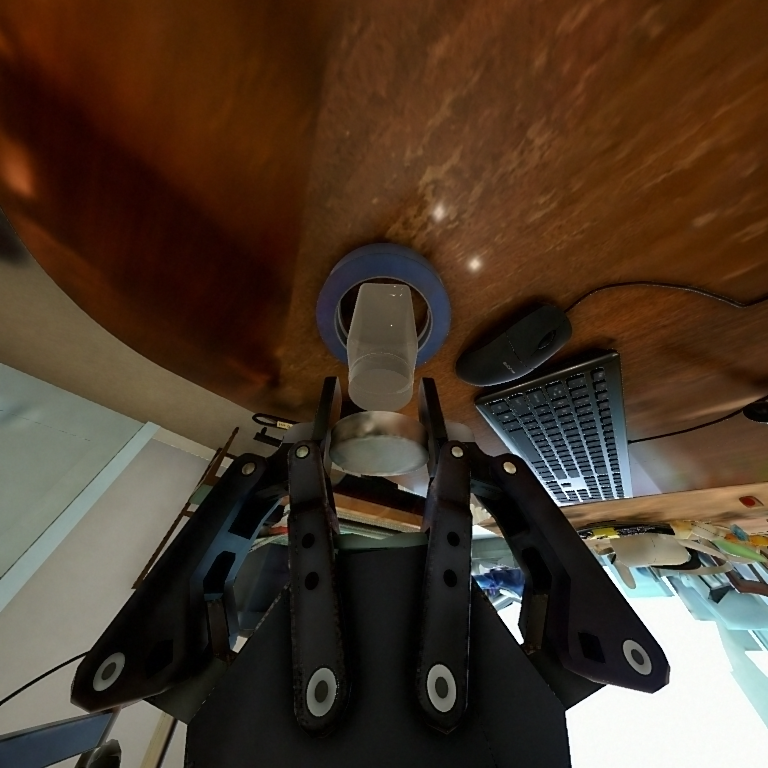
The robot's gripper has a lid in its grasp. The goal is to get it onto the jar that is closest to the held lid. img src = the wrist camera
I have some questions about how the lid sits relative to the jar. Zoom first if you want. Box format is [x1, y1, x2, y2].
[290, 340, 450, 500]
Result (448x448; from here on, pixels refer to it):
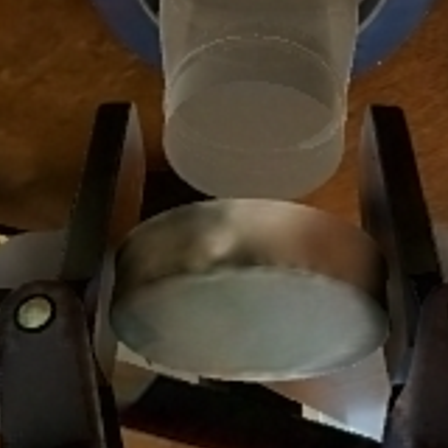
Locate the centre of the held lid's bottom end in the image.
(251, 272)
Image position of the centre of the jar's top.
(253, 150)
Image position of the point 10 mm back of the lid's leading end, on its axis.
(248, 330)
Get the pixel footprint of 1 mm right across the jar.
5.0
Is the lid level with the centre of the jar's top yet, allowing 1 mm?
No
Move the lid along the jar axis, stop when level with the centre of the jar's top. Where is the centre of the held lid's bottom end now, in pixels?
(256, 148)
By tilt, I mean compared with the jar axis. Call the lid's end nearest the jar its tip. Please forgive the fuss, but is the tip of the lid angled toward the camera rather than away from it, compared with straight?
Yes
